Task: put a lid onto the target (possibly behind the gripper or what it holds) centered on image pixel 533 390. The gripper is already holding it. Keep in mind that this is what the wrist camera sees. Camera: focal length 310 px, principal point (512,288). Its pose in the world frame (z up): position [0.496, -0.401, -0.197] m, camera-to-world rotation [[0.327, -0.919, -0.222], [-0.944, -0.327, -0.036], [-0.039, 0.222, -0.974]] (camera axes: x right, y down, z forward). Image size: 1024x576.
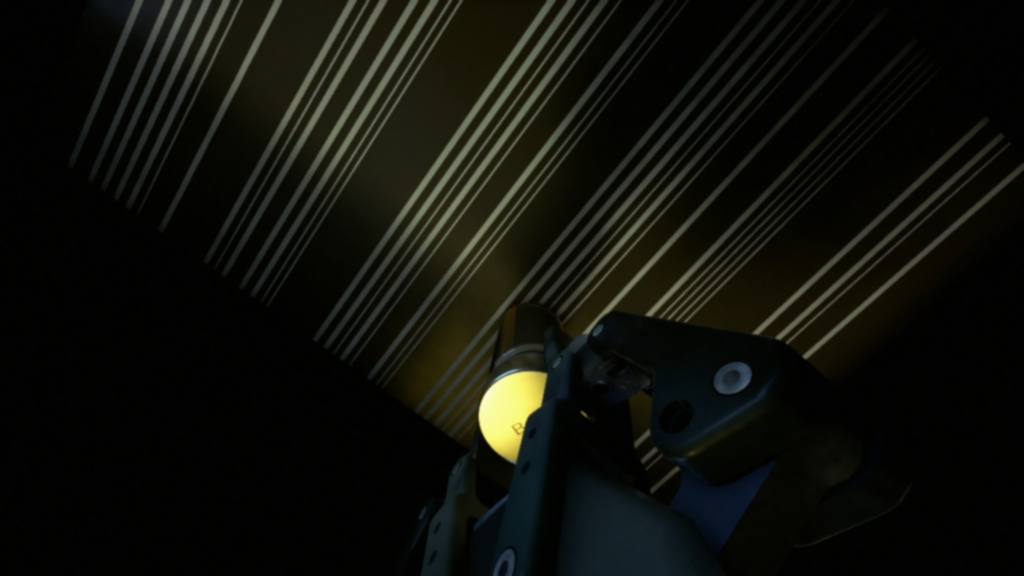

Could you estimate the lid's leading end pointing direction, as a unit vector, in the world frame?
[0.01, -0.05, -1.00]
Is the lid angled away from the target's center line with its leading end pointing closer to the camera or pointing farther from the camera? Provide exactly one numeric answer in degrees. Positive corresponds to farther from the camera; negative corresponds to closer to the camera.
0
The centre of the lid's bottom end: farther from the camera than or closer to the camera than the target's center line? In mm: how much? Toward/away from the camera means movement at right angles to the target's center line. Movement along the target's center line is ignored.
Closer, 0.4 mm
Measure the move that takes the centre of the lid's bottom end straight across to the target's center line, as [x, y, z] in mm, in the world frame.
[-0.2, -0.6, 0.0]
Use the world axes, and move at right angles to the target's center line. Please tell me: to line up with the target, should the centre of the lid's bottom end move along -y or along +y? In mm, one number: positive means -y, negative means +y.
0.6
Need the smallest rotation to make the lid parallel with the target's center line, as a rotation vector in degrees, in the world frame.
[3, 1, 0]
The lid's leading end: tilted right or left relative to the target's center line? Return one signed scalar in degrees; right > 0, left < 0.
3
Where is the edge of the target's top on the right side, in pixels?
(580,388)
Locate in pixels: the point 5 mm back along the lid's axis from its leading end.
(532,407)
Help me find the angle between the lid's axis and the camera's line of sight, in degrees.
32 deg
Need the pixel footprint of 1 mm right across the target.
2.2
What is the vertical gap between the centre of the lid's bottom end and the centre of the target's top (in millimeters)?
8.6 mm
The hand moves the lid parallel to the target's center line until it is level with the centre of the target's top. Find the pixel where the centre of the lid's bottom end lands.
(532,389)
